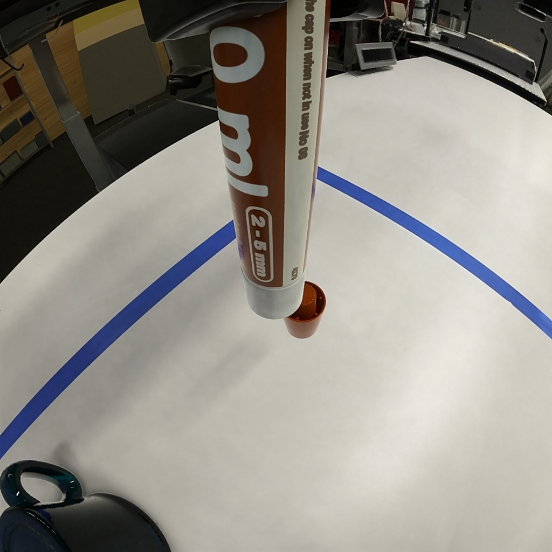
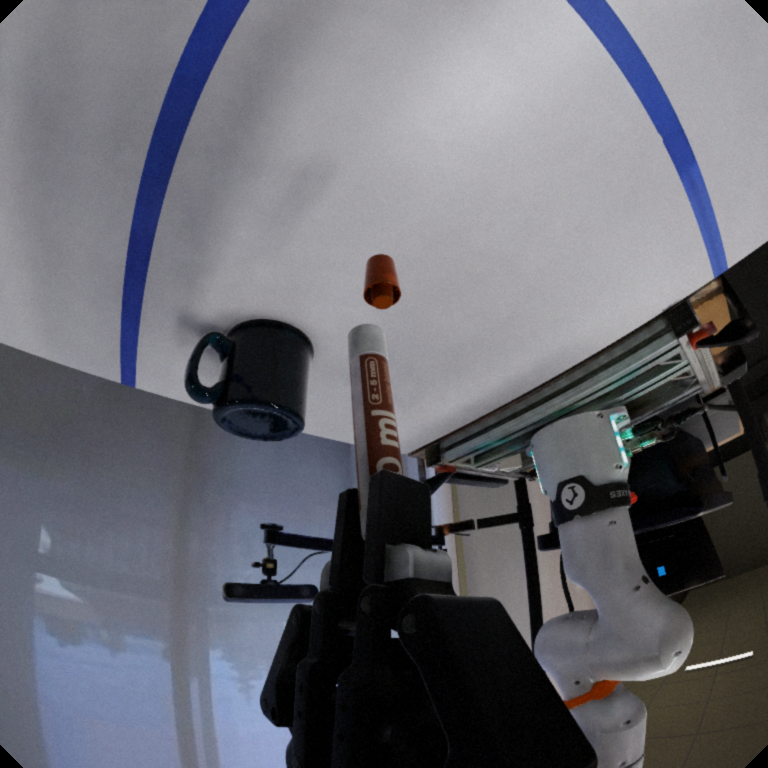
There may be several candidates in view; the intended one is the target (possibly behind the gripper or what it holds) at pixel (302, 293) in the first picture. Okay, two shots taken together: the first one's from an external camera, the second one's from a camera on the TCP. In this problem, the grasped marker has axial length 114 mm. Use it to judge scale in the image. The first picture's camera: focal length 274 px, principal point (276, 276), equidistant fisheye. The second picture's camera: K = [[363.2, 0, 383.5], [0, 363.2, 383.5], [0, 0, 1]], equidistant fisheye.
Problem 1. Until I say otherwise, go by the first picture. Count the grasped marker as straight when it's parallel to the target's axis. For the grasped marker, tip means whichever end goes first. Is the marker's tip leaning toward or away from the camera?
It's leaning toward the camera.
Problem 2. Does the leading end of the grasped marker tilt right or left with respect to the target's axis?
Left
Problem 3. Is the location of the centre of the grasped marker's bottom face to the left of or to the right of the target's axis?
Left
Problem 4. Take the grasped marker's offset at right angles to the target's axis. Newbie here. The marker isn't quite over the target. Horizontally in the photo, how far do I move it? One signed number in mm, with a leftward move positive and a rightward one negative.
-9.6 mm
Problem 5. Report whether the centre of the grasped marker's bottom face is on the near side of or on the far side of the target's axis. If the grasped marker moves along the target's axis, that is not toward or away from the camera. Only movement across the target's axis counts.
Near side
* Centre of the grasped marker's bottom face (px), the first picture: (274, 295)
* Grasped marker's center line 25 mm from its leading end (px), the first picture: (273, 240)
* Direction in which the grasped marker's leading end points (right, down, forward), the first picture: [0.01, 0.59, 0.81]
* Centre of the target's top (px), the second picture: (382, 303)
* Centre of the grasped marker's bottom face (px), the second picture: (366, 336)
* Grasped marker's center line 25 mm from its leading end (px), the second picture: (370, 380)
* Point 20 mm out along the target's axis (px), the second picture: (384, 336)
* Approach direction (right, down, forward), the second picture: [-0.04, -0.86, 0.51]
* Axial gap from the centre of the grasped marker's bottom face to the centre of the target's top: 13.0 mm
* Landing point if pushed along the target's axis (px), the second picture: (365, 315)
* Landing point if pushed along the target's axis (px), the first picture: (277, 312)
